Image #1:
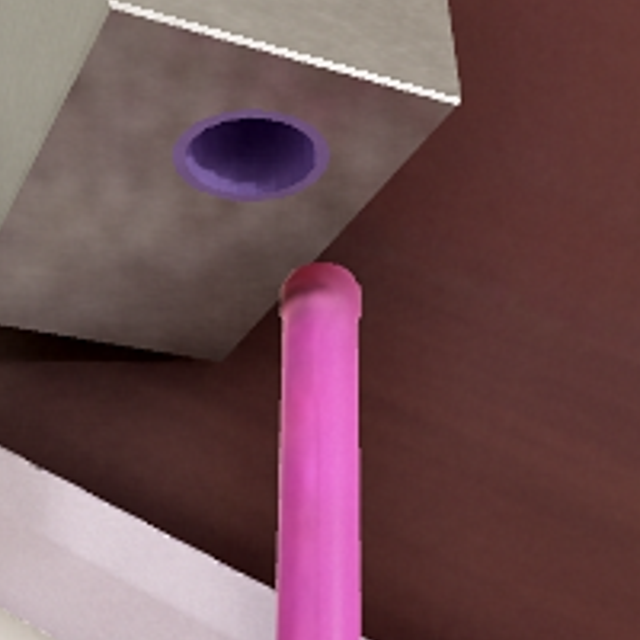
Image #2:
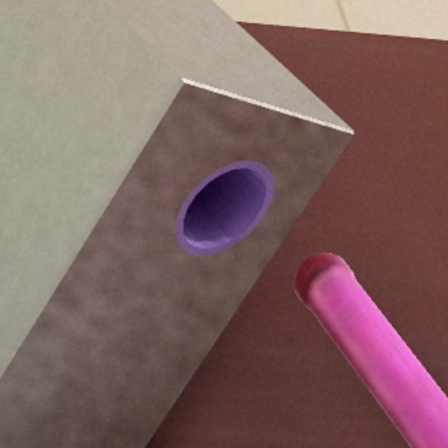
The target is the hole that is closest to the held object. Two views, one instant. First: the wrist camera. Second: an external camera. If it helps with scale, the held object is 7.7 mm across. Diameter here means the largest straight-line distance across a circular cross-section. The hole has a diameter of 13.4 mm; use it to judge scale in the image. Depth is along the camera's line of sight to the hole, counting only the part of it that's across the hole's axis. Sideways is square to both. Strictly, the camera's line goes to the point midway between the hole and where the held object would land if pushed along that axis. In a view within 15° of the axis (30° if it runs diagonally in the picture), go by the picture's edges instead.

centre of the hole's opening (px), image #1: [251, 157]
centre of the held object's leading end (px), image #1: [320, 276]
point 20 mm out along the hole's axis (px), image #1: [254, 332]
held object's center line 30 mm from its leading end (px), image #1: [318, 592]
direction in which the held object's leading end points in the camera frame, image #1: [0.00, -0.87, 0.49]
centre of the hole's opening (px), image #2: [225, 208]
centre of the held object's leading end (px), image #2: [313, 268]
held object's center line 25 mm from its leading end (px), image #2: [419, 409]
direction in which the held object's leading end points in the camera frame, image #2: [-0.47, -0.62, 0.63]
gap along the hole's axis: 12.8 mm
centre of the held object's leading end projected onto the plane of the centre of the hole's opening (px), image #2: [260, 212]
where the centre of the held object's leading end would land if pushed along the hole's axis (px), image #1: [315, 169]

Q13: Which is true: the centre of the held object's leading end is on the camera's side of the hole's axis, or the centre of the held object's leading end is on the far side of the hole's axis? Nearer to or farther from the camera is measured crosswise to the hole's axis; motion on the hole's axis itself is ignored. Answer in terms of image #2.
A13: far side

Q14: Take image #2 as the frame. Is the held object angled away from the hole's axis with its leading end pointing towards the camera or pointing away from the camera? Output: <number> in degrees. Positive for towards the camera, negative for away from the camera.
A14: 2

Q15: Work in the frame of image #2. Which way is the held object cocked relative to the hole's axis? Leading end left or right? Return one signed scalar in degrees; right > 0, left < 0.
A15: 5

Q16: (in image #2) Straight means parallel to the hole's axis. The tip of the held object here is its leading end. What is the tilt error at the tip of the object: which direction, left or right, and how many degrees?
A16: Right, 5°

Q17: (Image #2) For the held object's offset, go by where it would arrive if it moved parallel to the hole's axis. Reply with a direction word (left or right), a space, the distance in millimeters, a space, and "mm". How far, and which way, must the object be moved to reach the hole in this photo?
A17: left 3.3 mm

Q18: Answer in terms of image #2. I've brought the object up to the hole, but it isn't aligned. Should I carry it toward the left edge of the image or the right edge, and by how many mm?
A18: The left edge, 3.3 mm
